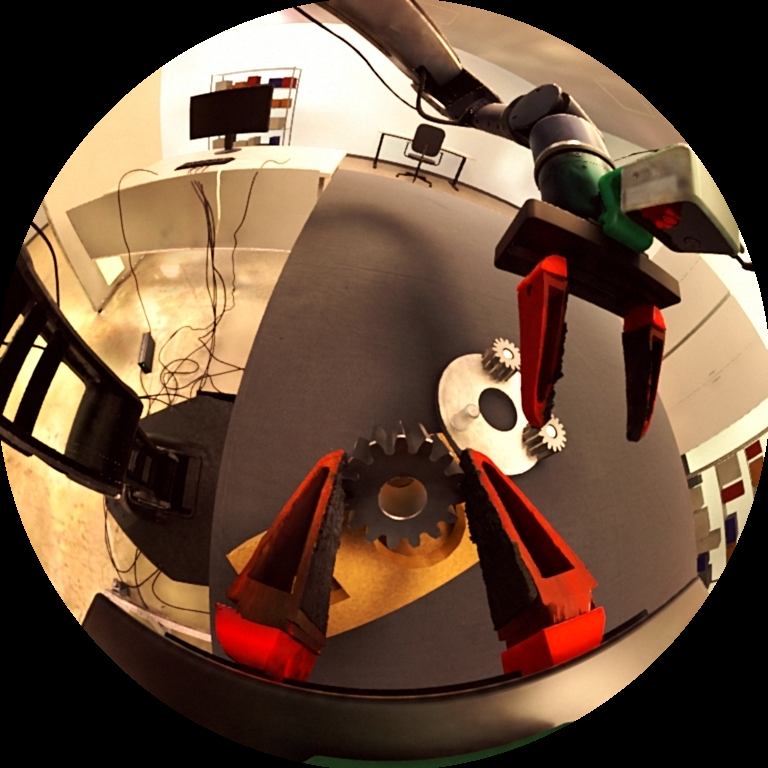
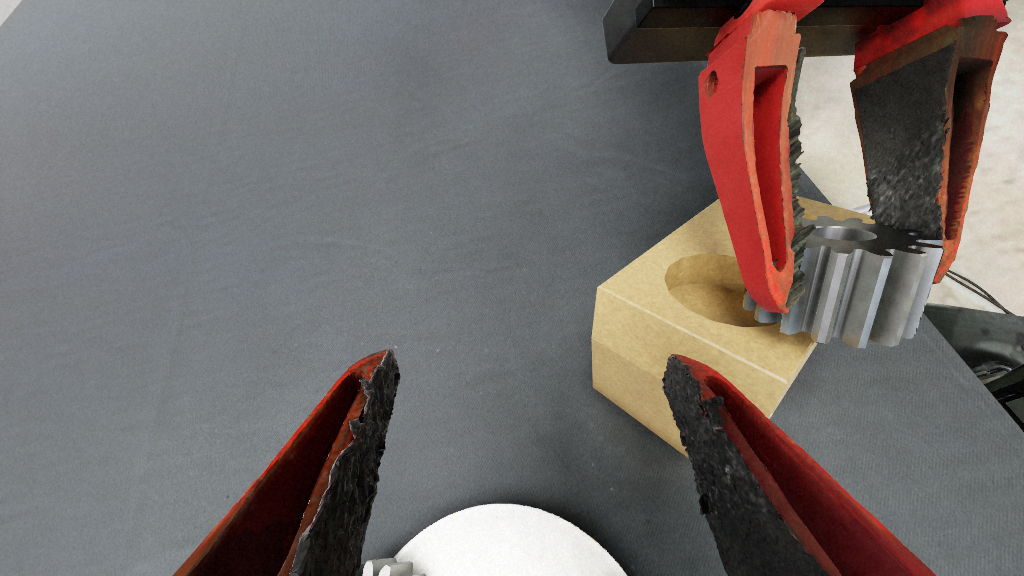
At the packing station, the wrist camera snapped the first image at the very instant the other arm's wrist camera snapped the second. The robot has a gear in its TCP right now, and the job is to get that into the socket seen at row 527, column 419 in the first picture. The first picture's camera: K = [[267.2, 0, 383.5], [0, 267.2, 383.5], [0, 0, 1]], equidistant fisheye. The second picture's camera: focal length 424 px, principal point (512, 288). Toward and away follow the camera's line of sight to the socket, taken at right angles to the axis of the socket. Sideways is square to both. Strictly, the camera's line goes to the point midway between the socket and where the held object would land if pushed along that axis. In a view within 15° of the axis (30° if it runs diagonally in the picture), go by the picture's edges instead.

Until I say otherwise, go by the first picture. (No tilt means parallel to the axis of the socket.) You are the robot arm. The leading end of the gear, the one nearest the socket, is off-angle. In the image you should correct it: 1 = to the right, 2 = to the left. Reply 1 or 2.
2

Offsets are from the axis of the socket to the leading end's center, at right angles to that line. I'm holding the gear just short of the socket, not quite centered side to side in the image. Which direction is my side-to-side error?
Leftward.

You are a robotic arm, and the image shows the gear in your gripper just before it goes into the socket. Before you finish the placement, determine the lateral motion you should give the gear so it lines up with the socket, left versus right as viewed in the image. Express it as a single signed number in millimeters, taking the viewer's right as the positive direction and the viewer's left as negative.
+10.1 mm

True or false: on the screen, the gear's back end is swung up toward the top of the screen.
False

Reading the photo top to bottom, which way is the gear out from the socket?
Toward the top
